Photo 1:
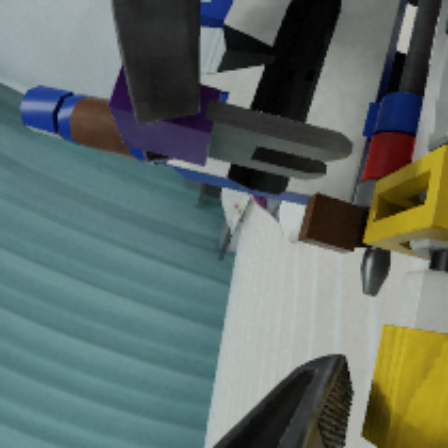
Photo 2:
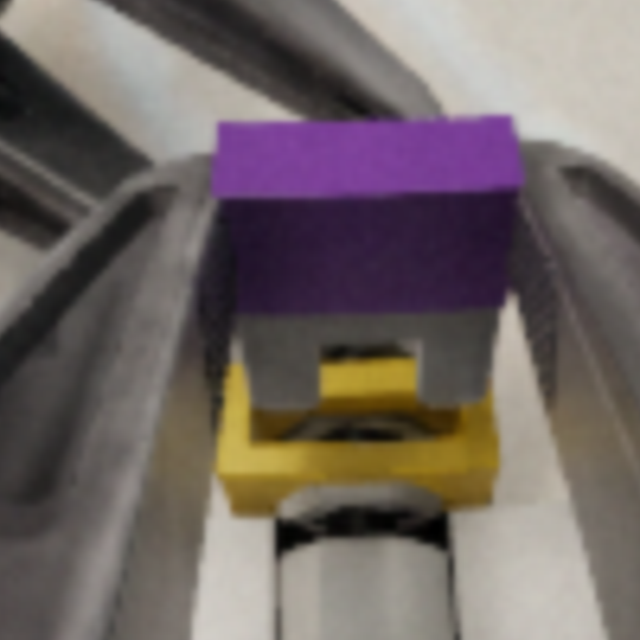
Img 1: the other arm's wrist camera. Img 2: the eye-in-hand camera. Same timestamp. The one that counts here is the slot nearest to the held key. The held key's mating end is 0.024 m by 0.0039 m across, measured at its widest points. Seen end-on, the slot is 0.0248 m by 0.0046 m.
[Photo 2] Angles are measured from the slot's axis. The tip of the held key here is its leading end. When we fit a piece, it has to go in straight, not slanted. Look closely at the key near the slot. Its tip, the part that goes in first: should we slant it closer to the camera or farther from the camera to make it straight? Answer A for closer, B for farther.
B
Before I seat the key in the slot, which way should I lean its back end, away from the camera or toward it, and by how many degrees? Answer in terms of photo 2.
Toward the camera, by 5.8 degrees.
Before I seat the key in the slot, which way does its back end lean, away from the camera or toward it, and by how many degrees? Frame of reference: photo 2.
Away from the camera, by 5.8 degrees.
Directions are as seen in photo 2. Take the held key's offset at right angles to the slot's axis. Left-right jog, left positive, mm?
1.4 mm
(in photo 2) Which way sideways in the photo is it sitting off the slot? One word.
right
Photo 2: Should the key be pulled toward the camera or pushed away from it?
pushed
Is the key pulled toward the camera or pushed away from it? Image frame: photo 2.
pulled
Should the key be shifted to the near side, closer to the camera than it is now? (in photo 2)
No
